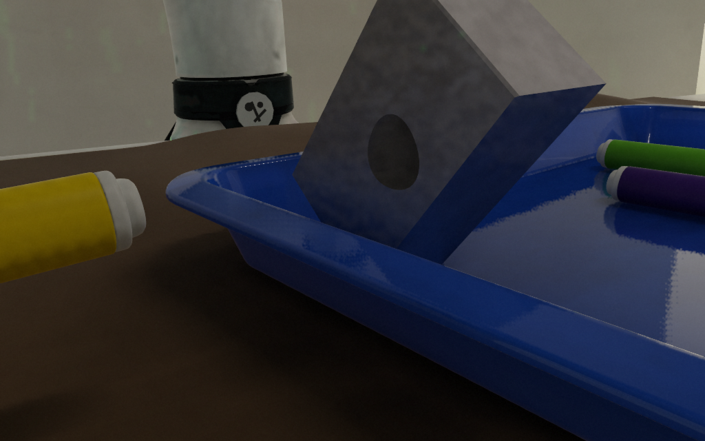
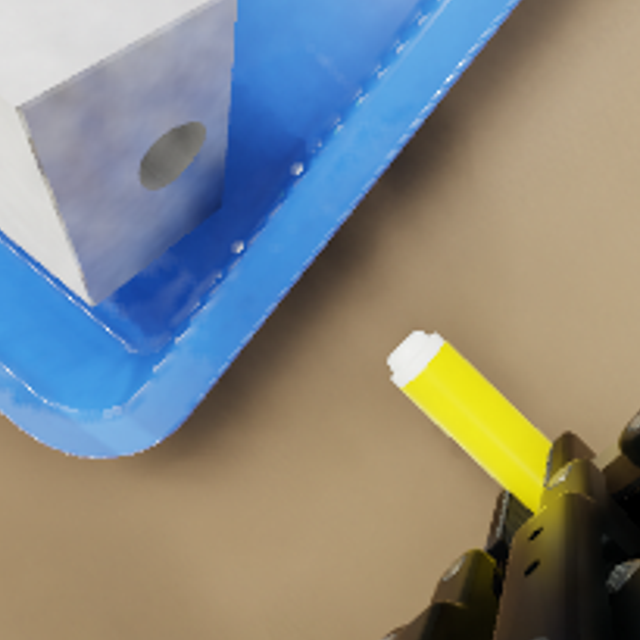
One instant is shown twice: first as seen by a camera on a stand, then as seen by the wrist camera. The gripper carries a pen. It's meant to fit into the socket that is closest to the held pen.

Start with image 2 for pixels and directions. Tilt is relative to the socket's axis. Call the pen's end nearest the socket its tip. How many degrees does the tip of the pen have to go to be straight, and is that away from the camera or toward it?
3°, away from the camera
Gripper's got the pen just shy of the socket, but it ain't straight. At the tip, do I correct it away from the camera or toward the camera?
Away
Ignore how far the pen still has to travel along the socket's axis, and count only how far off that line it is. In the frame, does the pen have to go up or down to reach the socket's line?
It has to go down in the frame.
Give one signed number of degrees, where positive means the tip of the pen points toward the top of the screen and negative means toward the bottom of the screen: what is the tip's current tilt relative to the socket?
3
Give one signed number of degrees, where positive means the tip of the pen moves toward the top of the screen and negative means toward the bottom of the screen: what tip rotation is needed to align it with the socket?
-3
